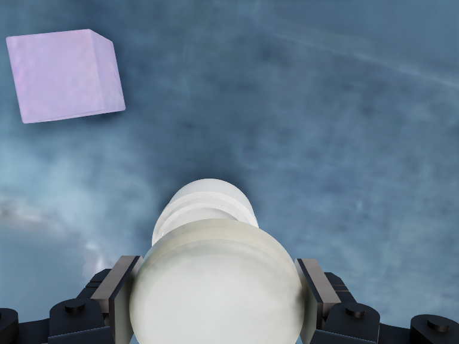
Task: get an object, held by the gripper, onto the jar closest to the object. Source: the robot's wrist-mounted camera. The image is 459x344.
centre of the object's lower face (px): [217, 293]
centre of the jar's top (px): [205, 253]
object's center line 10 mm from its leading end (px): [217, 311]
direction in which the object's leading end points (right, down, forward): [0.00, -0.28, 0.96]
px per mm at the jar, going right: 2.4
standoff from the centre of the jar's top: 38 mm
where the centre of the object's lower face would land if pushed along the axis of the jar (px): [219, 253]
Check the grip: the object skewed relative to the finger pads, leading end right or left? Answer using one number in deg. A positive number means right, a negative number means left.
0
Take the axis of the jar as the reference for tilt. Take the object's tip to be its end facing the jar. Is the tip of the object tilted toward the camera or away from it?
toward
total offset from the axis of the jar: 6 mm
